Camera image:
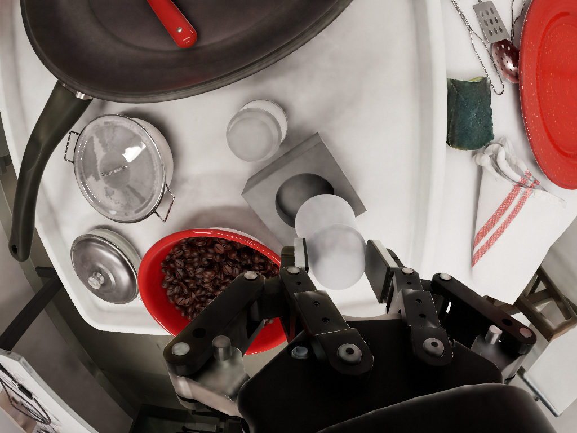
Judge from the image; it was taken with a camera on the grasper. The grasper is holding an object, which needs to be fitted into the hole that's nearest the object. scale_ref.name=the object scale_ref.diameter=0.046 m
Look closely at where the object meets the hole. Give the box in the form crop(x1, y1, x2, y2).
crop(190, 90, 400, 300)
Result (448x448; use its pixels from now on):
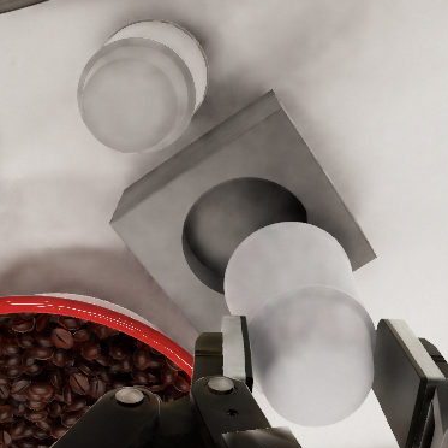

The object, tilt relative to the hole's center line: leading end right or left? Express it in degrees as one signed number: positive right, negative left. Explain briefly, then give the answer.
Leading end at (288, 283)
50 mm back along its center line: (310, 349)
If it were straight, that would be at (305, 363)
The difference has a component of 6.3 px right
At about 3.51 px/mm, that's 6.3 / 3.51 = 1.8 mm
Its back end leans asin(1.8 / 50) = 2° that way, so its leading end points left
Final answer: -2

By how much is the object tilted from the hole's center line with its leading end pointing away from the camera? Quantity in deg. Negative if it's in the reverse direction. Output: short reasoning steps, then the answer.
If it were straight, the object would be seen about 28° from end-on
It's seen about 23° from end-on
Its back end leans 28 - 23 = 5° toward the camera, so its leading end points away from the camera
Final answer: 5

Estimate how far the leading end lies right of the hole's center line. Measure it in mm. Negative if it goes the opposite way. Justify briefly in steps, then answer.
Leading end at (288, 283), hole at (247, 240)
Gap along the axis ≈ 13.7 mm
Pushed straight in, it lands at (284, 266)
Its miss has a component of 32.1 px right
Scale that way ≈ 2.69 px/mm
Offset = 32.1 / 2.69 = 11.9 mm
Final answer: 11.9

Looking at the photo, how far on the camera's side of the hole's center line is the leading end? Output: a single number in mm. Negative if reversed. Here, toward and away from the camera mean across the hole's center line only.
-13.2

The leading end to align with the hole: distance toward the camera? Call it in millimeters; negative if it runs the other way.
13.2
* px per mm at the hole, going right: 2.7
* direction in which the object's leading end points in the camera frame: [-0.01, -0.35, 0.94]
